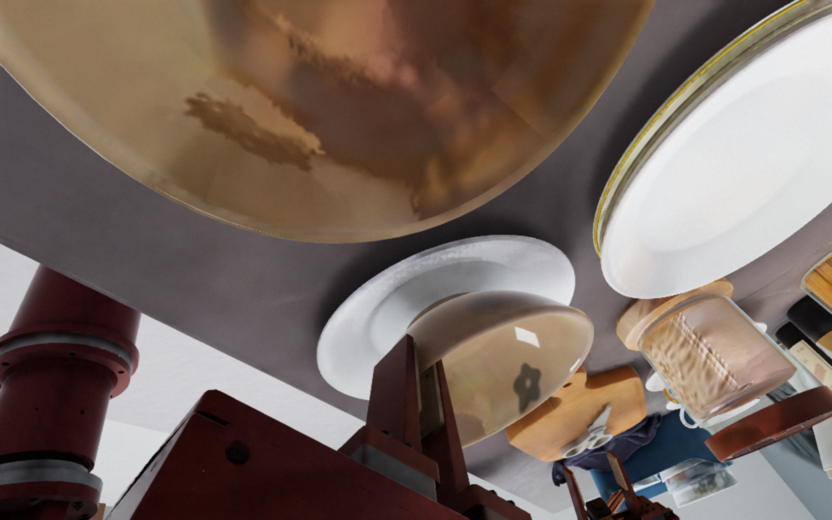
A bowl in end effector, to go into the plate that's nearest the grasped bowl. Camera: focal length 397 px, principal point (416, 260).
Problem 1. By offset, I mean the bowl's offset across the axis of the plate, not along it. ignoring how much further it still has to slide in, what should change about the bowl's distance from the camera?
make it farther

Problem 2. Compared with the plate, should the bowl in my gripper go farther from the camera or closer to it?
It should go farther from the camera.

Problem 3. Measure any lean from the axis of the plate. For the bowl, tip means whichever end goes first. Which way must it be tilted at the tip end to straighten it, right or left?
right
